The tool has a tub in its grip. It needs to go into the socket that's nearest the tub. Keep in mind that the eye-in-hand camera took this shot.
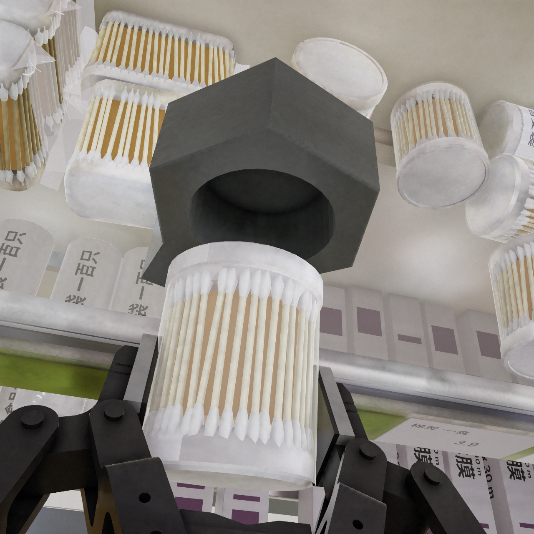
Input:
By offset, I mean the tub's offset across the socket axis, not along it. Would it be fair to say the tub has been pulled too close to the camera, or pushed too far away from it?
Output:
pushed
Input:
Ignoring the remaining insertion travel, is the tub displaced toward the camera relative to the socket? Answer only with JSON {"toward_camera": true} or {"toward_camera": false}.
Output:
{"toward_camera": false}
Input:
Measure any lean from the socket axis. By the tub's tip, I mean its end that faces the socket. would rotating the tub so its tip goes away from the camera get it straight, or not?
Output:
yes
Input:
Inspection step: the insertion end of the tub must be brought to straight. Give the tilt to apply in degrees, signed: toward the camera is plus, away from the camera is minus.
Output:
-6°
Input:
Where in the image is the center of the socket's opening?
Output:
(261, 224)
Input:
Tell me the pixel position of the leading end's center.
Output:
(245, 281)
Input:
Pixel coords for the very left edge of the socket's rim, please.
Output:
(187, 216)
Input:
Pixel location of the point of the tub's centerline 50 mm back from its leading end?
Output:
(231, 412)
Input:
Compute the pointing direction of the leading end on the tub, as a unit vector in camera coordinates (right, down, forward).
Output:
[0.08, -0.87, 0.49]
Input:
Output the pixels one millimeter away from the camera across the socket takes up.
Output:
1.6
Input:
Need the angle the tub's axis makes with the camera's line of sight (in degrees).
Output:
63 deg
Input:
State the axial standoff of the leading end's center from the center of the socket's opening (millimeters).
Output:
24.8 mm
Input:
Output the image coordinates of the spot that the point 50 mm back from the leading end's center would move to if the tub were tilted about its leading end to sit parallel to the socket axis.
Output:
(232, 408)
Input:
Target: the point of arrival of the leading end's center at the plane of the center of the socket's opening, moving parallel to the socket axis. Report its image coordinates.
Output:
(251, 232)
